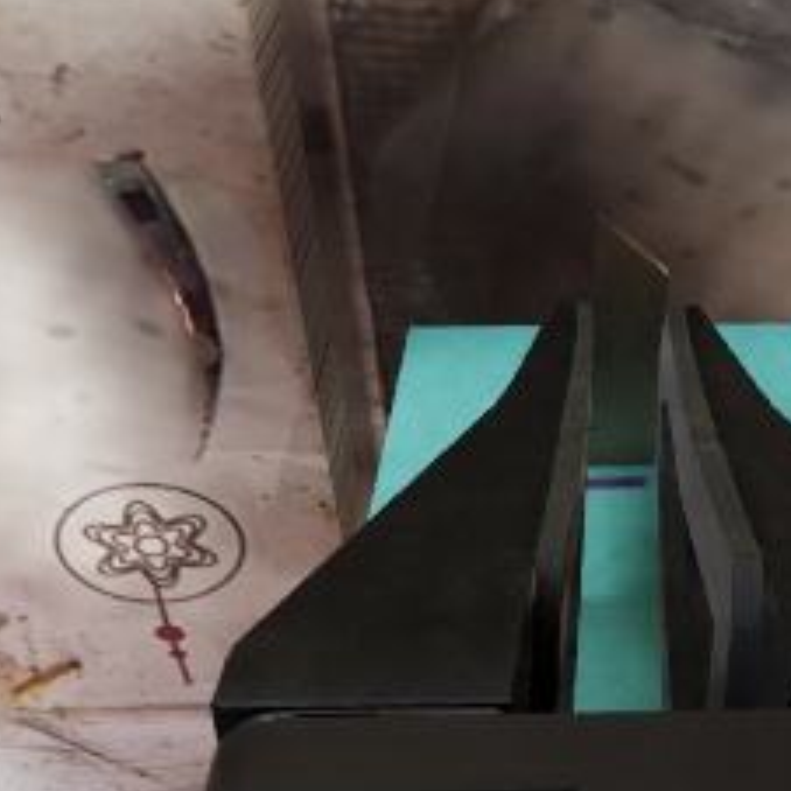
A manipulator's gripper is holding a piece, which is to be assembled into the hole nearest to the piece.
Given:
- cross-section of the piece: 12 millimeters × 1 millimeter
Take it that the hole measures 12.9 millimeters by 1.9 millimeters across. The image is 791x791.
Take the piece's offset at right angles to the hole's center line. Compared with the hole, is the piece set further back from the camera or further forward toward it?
Further back

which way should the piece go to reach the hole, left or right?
left

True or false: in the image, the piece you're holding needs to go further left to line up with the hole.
True

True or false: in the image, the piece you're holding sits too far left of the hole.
False

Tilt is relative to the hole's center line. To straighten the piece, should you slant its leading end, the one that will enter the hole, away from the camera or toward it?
toward
